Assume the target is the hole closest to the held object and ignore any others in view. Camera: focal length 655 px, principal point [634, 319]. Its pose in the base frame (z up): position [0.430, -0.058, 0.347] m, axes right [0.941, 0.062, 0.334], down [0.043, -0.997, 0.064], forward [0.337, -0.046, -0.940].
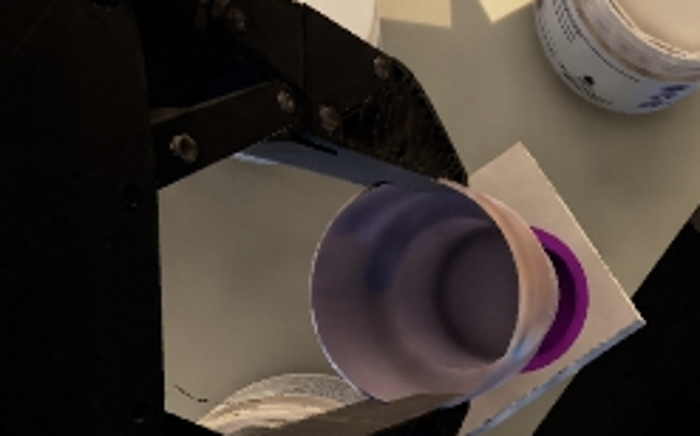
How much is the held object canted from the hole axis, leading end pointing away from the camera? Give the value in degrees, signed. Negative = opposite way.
-5.0

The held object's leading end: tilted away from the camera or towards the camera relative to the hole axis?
Towards

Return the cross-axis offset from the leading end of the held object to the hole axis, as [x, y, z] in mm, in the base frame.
[0.4, -0.1, 0.2]

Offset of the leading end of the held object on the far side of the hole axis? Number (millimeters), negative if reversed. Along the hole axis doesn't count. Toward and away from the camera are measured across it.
0.4

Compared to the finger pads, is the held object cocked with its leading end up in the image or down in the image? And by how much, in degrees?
0.0°
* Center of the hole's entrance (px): [514, 298]
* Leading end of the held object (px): [497, 293]
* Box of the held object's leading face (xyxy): [438, 228, 559, 357]
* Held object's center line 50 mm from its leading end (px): [423, 294]
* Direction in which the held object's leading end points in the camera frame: [0.20, -0.05, 0.98]
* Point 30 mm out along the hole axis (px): [491, 290]

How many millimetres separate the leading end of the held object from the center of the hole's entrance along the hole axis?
Unclear at this size: roughly 1 to 28 mm. A closer look would settle it.
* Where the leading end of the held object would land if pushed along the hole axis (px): [513, 298]
